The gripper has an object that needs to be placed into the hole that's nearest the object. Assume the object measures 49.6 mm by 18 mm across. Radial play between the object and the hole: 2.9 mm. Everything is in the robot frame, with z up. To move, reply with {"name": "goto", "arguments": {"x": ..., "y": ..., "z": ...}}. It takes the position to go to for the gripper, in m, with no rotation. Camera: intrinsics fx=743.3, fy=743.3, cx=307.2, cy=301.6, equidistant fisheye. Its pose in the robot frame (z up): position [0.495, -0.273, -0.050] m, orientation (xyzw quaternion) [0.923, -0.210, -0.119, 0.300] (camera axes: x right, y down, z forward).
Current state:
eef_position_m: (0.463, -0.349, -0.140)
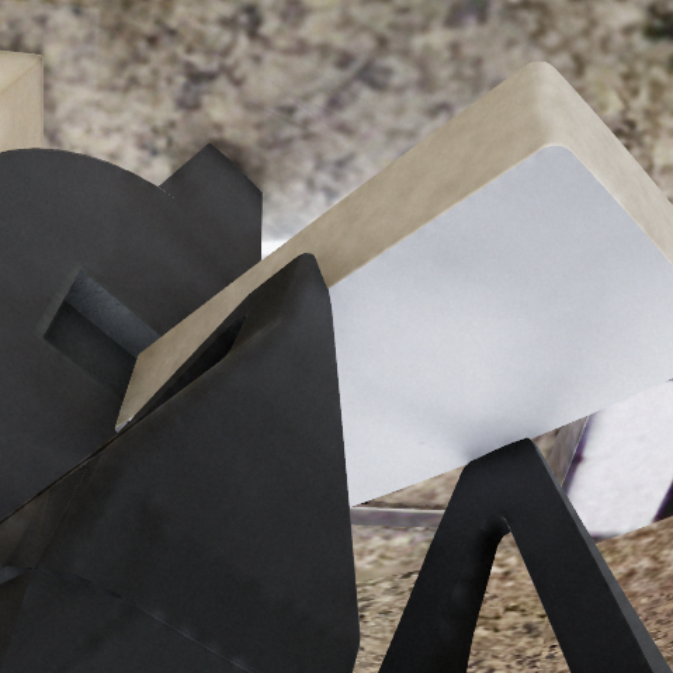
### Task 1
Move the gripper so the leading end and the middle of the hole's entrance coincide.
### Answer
{"name": "goto", "arguments": {"x": 0.453, "y": -0.335, "z": -0.151}}

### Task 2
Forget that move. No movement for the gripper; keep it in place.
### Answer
{"name": "goto", "arguments": {"x": 0.463, "y": -0.349, "z": -0.140}}
